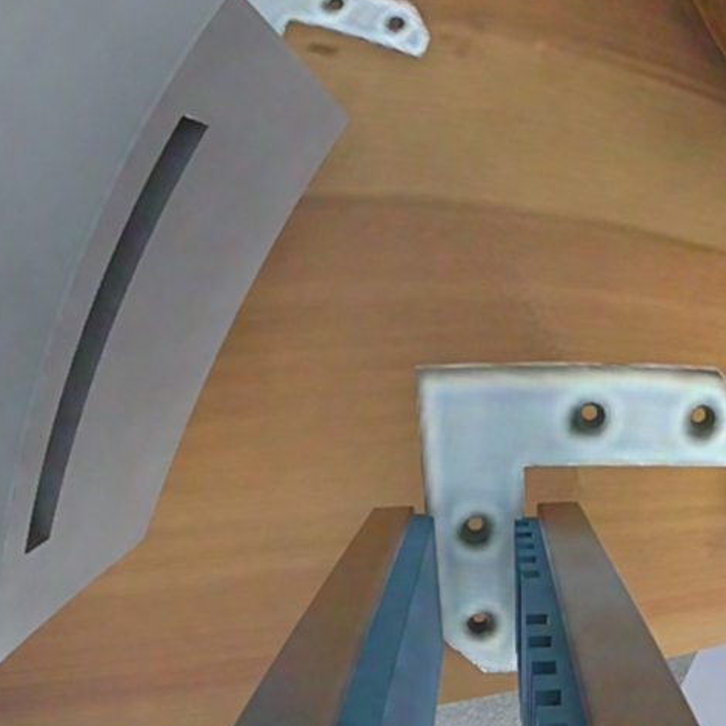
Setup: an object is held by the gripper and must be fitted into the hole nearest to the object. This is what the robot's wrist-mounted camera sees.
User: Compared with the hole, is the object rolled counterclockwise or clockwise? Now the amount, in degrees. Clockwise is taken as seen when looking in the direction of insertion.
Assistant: Counterclockwise, 1°
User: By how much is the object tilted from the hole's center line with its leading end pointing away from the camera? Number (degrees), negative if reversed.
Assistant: -4
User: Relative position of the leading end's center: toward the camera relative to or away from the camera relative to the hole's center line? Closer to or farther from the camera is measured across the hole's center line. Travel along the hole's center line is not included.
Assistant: Away
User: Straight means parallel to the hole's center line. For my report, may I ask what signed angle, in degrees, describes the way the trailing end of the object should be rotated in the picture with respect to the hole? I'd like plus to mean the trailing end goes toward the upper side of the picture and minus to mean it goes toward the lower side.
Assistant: +10°
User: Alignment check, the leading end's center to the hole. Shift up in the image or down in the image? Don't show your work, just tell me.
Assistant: Down
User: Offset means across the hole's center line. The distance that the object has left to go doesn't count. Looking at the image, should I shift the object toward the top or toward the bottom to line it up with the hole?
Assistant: Shift it toward the bottom of the image.
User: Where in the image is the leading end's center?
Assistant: (415, 366)
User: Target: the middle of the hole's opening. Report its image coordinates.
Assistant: (89, 353)
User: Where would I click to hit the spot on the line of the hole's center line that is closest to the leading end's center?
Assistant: (327, 494)
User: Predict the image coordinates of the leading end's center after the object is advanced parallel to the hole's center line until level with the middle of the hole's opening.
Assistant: (213, 253)
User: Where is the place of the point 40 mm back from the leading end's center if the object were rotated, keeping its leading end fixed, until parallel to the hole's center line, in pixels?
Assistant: (667, 532)
